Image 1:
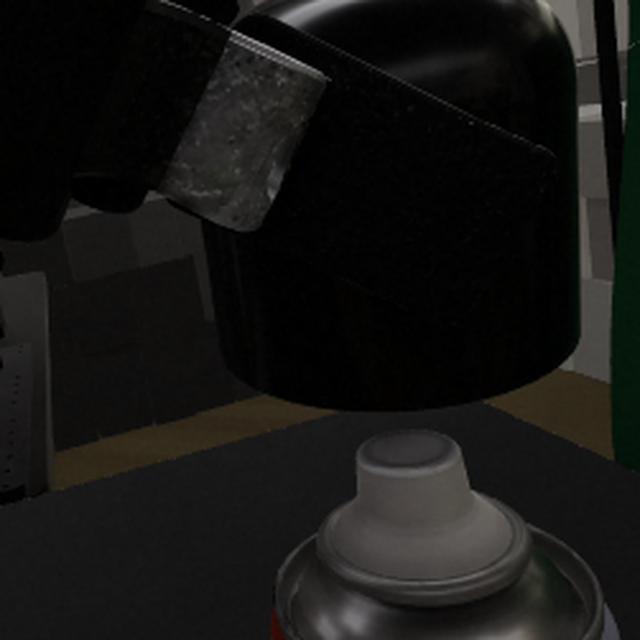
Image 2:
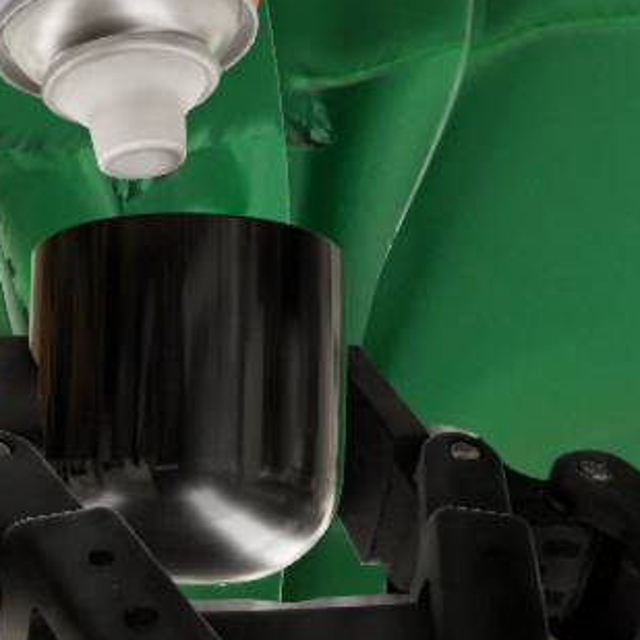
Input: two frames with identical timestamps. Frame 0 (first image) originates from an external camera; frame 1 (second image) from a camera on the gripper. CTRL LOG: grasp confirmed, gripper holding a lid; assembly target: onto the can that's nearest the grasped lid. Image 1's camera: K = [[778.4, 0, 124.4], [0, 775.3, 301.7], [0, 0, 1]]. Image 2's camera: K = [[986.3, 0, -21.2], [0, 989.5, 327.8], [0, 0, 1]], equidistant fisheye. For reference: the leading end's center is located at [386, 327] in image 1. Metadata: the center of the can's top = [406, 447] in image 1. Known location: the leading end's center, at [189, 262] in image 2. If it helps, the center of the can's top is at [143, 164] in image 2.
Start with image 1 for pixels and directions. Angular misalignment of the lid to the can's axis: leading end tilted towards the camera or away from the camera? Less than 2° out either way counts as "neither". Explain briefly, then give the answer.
If it were straight, the lid would be seen about 73° from end-on
It's seen about 65° from end-on
Its rear end leans 73 - 65 = 8° towards the camera, so its leading end points away from the camera
=> away
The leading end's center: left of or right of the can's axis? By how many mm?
0.3 mm left
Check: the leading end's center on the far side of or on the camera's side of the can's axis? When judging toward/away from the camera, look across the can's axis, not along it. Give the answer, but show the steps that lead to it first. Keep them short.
Image 1: leading end at [386, 327], can at [406, 447]
Image 2: leading end at [189, 262], can at [143, 164]
Let g be the gap along the axis, d the offset away from image 1's camera, and s the offset to the right in image 1
s ≈ -0.3 mm
In image 1 it looks 18.9 mm out along the axis: 0.91 g + 0.42 d = 18.9
In image 2 it looks 5.5 mm across the axis (right is positive): 0.95 d - 0.32 s = 5.5
Solving: g = 18.1 mm, d = 5.7 mm
=> far side
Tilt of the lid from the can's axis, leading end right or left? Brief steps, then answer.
Leading end at [386, 327]
30 mm back along its center line: [370, 141]
If it were straight, that would be at [359, 139]
The difference has a component of 10.7 px right
At about 7.13 px/mm, that's 10.7 / 7.13 = 1.5 mm
Its rear end leans asin(1.5 / 30) = 3° that way, so its leading end points left
=> left
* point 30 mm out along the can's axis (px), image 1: [379, 263]
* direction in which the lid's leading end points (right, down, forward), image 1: [0.19, 0.92, 0.35]
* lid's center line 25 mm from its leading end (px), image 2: [186, 410]
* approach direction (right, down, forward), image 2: [-0.08, -0.97, 0.24]
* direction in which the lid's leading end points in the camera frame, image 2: [0.07, -0.98, 0.20]
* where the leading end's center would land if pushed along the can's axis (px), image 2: [174, 163]
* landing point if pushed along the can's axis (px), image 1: [402, 432]
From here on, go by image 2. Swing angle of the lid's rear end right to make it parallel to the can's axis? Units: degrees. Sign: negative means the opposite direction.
8
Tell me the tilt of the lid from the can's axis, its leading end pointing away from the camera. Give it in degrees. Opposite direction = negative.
0
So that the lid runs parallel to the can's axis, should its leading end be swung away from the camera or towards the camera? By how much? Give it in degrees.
0°
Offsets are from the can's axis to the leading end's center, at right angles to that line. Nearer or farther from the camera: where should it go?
nearer
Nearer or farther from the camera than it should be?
farther
